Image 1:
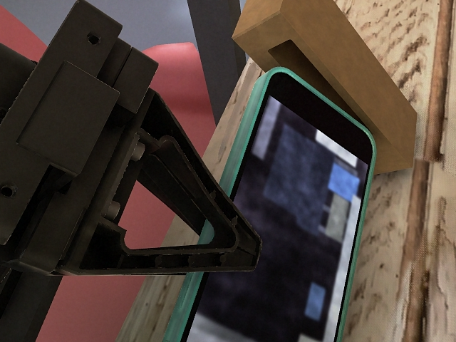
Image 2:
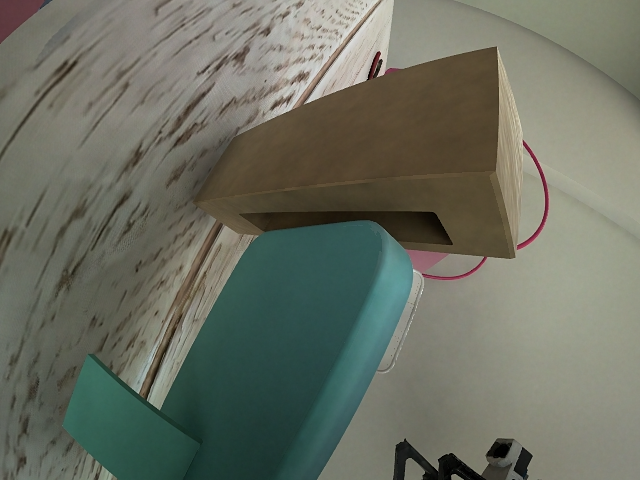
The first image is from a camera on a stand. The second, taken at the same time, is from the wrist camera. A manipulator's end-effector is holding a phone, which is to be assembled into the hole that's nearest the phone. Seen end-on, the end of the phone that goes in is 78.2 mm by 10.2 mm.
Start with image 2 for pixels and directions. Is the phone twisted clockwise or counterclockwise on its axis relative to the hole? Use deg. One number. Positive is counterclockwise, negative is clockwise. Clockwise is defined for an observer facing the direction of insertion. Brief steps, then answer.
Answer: Across its leading end, its midline runs from (301, 225) to (325, 244)
Matched to the hole, that would run from (303, 225) to (323, 244)
So it's rolled about 11° counterclockwise
Final answer: 11

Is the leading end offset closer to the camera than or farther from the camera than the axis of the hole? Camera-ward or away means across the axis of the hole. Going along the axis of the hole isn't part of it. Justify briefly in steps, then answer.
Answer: Image 2: leading end at (313, 235), hole at (317, 224)
Image 1: leading end at (323, 103), hole at (326, 98)
Let g be the gap along the axis, d the offset away from image 2's camera, and s the offset to the right in image 2
s ≈ 0.3 mm
In image 2 it looks 3.4 mm out along the axis: 0.94 g + 0.34 d = 3.4
In image 1 it looks -0.7 mm across the axis (right is positive): 0.99 d + 0.17 s = -0.7
Solving: g = 3.9 mm, d = -0.8 mm
Final answer: closer

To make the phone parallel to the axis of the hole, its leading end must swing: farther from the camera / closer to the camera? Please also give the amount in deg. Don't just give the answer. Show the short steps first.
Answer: Leading end at (313, 235)
50 mm back along its center line: (234, 383)
If it were straight, that would be at (245, 388)
The difference has a component of 1.0 px closer to the camera
At about 0.91 px/mm, that's 1.0 / 0.91 = 1.1 mm
Its tail end leans asin(1.1 / 50) = 1° that way, so its leading end points farther from the camera
Final answer: closer, 1°

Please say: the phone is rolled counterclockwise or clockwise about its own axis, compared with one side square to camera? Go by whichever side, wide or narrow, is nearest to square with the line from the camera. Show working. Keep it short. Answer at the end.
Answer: Across its leading end, its midline runs from (301, 225) to (325, 244)
Square to the camera, that would run from (298, 227) to (328, 243)
So it's rolled about 27° clockwise
Final answer: clockwise
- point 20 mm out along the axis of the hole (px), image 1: (319, 127)
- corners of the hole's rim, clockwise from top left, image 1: (266, 50), (290, 38), (377, 139), (354, 144)
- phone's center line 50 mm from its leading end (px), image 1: (301, 186)
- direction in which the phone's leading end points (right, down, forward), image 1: [0.30, -0.86, 0.42]
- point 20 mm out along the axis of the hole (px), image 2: (290, 283)
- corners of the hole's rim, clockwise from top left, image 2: (237, 213), (434, 210), (454, 245), (263, 231)
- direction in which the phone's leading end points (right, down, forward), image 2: [0.44, -0.84, 0.32]
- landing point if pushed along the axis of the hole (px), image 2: (318, 224)
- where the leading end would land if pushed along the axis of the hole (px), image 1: (324, 97)

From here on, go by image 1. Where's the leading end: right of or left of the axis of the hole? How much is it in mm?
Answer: left, 0.7 mm
